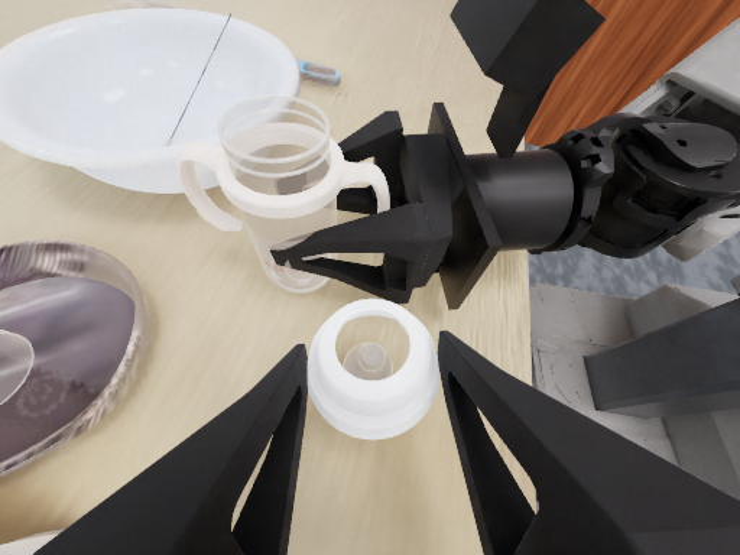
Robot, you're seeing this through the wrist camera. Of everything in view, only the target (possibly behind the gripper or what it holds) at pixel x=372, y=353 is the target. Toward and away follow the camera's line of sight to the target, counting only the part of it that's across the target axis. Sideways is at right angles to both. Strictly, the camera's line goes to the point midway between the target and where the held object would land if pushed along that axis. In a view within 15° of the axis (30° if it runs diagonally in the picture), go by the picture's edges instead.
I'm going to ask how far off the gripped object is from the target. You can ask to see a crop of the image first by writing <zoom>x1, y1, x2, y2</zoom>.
<zoom>270, 240, 500, 470</zoom>
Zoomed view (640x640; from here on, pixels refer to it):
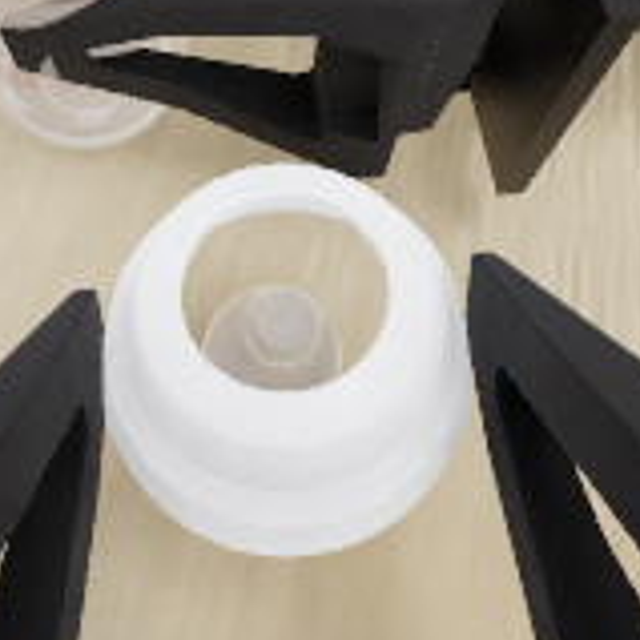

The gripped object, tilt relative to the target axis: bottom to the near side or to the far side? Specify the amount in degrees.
Near side, 3°

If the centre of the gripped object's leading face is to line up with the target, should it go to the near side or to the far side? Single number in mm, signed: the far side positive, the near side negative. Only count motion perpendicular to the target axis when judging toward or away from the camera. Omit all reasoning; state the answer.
6.9

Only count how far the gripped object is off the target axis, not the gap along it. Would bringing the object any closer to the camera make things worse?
Yes

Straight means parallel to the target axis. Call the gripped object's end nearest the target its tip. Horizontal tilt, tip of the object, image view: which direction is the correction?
Left

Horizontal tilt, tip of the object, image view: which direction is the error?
Right

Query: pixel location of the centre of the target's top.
(285, 316)

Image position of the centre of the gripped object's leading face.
(285, 353)

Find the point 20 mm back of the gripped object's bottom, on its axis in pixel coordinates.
(284, 297)

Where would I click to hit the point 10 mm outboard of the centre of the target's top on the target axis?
(292, 296)

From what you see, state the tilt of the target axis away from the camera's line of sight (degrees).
17°

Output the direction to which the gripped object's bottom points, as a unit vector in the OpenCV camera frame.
[0.01, 0.59, 0.81]

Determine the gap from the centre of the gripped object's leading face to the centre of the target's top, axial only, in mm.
6.6 mm

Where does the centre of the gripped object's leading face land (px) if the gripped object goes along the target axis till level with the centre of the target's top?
(281, 364)
